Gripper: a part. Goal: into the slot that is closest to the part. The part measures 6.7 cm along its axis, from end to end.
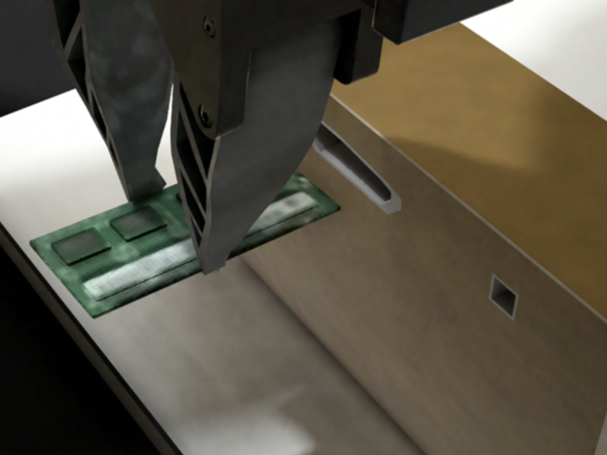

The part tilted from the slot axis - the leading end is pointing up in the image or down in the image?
Down
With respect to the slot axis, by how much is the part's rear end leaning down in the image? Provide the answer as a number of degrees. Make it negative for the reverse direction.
-2
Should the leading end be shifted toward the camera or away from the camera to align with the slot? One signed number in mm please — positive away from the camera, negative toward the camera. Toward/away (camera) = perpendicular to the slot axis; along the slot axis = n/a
-3.6
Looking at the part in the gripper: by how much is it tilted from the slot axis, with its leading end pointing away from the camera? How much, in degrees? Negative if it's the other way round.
6
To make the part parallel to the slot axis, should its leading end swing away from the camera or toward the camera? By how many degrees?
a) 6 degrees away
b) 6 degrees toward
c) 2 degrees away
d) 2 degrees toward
b
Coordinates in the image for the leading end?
[304, 177]
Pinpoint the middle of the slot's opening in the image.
[347, 160]
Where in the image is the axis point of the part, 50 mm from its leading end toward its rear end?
[127, 250]
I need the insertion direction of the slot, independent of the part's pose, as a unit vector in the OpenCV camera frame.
[0.83, -0.38, 0.40]
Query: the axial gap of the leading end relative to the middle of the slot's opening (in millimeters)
10.7 mm
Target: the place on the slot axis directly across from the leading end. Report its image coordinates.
[311, 177]
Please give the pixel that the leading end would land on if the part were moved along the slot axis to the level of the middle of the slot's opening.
[340, 161]
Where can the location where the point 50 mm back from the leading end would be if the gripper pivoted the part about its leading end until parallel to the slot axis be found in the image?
[122, 259]
